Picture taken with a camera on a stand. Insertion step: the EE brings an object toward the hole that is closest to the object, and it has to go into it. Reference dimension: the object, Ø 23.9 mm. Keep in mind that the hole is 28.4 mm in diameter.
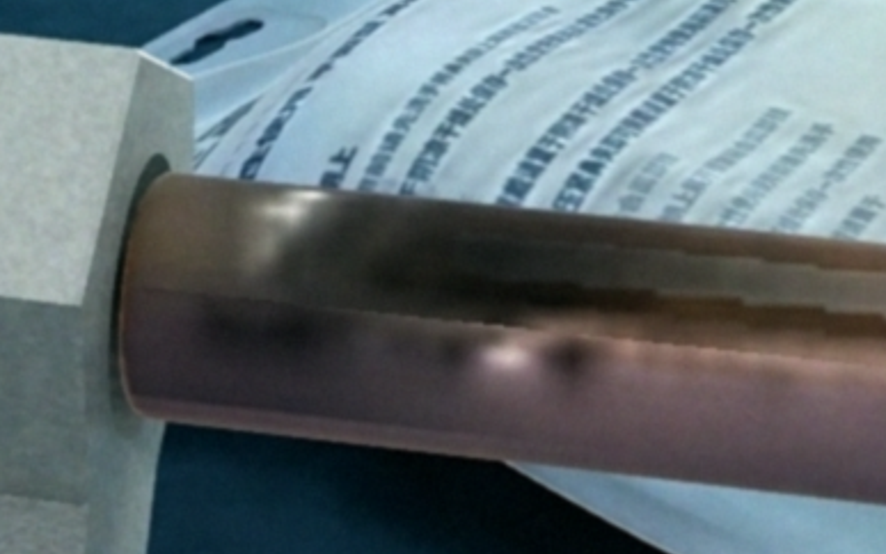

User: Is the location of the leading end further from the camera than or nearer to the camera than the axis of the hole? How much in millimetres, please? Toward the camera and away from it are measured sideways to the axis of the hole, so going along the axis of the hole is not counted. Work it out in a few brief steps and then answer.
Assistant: Leading end at [144, 294], hole at [144, 299]
Gap along the axis ≈ 0.4 mm
Pushed straight in, it lands at [140, 294]
Its miss has a component of 5.3 px nearer to the camera
Scale that way ≈ 2.13 px/mm
Offset = 5.3 / 2.13 = 2.5 mm
Answer: 2.5 mm nearer
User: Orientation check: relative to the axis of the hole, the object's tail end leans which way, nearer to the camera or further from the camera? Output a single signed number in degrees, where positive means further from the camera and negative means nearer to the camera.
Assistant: 0
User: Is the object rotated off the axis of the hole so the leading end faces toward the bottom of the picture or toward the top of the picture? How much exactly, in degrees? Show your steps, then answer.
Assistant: Leading end at [144, 294]
50 mm back along its center line: [663, 351]
If it were straight, that would be at [662, 359]
The difference has a component of 8.5 px toward the top of the picture
At about 10.73 px/mm, that's 8.5 / 10.73 = 0.8 mm
Its tail end leans asin(0.8 / 50) = 1° that way, so its leading end points toward the bottom of the picture
Answer: 1 degree down
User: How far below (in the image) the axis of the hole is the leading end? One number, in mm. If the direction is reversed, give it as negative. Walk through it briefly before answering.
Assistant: Leading end at [144, 294], hole at [144, 299]
Gap along the axis ≈ 0.4 mm
Pushed straight in, it lands at [140, 294]
Its miss has a component of 4.2 px toward the top of the picture
Scale that way ≈ 10.26 px/mm
Offset = 4.2 / 10.26 = 0.4 mm
Answer: -0.4
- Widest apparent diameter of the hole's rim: 290 px
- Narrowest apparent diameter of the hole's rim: 60 px
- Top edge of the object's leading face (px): [156, 171]
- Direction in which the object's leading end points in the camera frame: [-0.98, -0.12, 0.13]
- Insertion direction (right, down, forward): [-0.98, -0.14, 0.13]
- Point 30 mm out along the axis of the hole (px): [446, 336]
